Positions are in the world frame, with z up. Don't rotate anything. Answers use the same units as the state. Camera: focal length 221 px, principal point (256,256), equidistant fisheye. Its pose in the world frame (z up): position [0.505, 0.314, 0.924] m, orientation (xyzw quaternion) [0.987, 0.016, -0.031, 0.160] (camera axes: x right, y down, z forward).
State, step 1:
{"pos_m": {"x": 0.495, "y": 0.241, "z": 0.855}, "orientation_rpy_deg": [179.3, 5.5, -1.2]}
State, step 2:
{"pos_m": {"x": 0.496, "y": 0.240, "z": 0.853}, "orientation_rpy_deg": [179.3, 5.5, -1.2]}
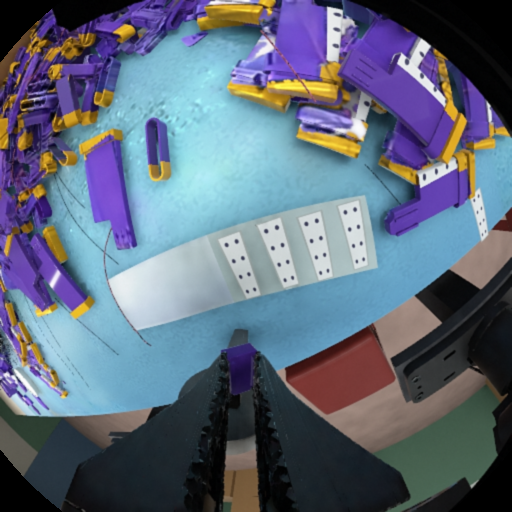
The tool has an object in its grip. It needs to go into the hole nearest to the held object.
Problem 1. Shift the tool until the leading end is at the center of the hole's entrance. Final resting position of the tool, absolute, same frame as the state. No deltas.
{"x": 0.489, "y": 0.227, "z": 0.851}
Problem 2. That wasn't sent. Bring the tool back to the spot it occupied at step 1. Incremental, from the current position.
{"x": -0.001, "y": 0.001, "z": 0.002}
